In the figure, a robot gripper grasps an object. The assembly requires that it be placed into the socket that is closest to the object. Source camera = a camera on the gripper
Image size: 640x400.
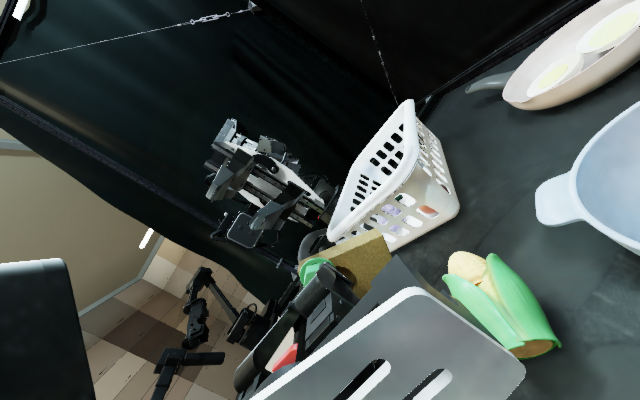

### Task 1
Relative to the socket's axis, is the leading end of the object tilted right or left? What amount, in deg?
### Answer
2° right
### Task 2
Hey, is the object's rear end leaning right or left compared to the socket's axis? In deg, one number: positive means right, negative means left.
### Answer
-2
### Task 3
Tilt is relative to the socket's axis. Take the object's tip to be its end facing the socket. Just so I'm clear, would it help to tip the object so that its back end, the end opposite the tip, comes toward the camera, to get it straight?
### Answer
Yes
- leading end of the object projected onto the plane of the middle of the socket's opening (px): [318, 271]
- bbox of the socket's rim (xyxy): [316, 266, 357, 303]
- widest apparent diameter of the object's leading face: 37 px
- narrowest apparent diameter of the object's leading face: 33 px
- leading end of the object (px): [318, 274]
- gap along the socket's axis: 5 mm
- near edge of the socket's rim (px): [335, 266]
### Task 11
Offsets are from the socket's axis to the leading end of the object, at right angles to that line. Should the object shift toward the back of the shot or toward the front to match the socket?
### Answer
Toward the back
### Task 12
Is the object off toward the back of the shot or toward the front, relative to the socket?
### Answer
Toward the front
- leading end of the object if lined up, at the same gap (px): [337, 288]
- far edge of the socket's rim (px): [338, 303]
